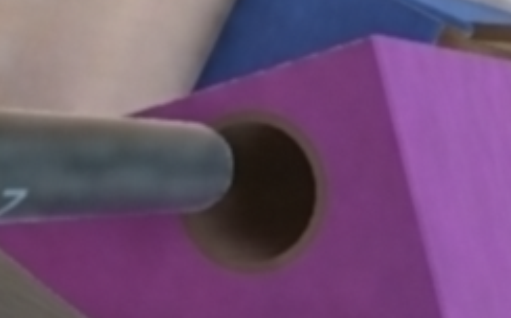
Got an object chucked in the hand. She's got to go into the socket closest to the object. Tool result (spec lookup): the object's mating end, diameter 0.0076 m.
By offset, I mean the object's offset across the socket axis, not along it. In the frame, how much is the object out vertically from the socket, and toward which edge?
2 mm, toward the top edge
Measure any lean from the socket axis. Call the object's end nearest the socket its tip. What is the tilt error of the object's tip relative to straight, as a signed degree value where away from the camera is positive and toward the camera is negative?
+2°
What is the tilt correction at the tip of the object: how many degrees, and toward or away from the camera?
2° toward the camera
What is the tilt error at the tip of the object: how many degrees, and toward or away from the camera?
2° away from the camera
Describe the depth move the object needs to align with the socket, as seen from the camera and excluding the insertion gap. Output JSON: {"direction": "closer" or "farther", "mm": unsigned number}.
{"direction": "farther", "mm": 3}
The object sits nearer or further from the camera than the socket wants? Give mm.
Nearer, 3 mm.
